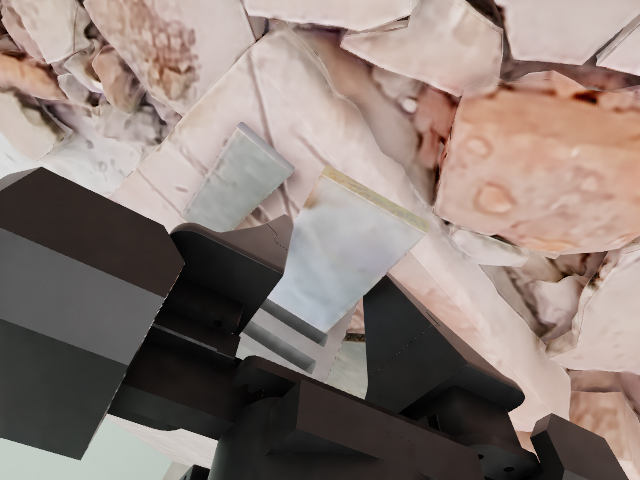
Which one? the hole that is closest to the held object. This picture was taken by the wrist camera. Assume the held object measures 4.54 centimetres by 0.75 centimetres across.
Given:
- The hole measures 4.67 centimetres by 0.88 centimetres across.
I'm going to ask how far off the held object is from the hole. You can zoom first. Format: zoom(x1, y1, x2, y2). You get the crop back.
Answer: zoom(160, 190, 430, 460)
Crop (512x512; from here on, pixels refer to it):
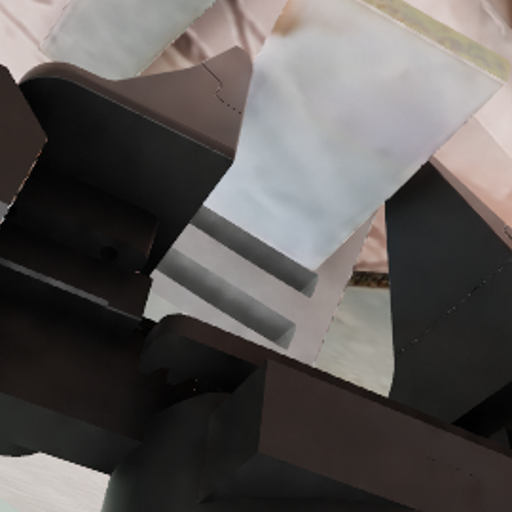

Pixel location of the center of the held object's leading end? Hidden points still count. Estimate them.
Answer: [252, 223]

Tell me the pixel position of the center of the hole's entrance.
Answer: [252, 248]

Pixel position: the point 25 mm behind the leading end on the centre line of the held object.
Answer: [279, 187]

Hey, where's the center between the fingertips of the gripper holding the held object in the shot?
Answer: [329, 110]

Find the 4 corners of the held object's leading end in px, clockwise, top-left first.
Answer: [193, 175], [321, 252], [312, 272], [181, 193]

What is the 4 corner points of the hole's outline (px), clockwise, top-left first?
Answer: [195, 197], [320, 276], [310, 299], [181, 219]

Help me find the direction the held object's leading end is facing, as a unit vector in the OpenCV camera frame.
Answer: [-0.35, 0.54, 0.77]

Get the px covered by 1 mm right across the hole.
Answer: 3.1

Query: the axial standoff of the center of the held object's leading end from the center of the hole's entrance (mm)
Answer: 11.9 mm

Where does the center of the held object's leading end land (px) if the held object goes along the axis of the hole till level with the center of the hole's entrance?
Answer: [240, 239]

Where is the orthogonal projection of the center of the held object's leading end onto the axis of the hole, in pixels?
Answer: [264, 232]

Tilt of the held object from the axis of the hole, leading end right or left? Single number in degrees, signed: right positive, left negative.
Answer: 1

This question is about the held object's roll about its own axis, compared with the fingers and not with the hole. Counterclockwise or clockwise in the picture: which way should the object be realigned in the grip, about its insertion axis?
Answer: counterclockwise

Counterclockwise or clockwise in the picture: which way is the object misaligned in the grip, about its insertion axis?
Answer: clockwise

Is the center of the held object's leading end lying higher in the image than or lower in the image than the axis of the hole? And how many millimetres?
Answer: Higher, 2.2 mm

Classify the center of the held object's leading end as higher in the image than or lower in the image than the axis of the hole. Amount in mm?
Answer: Higher, 2.2 mm

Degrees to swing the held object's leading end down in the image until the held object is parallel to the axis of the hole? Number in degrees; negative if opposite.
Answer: 2

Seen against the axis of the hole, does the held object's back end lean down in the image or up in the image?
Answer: Down
